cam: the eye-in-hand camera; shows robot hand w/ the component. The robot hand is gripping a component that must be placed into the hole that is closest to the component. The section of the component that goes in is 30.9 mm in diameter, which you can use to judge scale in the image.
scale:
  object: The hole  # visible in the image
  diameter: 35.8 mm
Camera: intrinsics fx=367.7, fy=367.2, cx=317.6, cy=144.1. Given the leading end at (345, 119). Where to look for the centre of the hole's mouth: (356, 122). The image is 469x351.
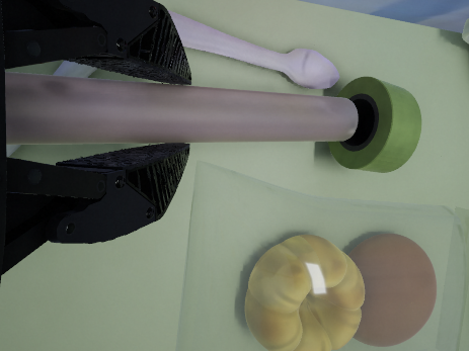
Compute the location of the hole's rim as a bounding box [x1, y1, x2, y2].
[340, 98, 374, 146]
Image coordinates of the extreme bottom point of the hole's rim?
(350, 146)
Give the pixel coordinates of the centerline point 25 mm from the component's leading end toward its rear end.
(316, 118)
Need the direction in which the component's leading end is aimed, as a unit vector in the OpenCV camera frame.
[0.81, -0.01, 0.59]
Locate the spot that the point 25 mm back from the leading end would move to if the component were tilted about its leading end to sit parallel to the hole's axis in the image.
(317, 112)
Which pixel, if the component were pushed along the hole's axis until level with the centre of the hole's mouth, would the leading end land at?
(358, 122)
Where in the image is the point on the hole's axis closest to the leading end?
(342, 119)
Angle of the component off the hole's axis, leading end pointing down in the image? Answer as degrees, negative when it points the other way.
-9
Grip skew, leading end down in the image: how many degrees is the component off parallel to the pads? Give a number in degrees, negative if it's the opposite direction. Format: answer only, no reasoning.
0
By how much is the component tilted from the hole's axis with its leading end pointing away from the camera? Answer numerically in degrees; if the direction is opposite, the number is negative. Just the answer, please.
0
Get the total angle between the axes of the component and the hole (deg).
9°
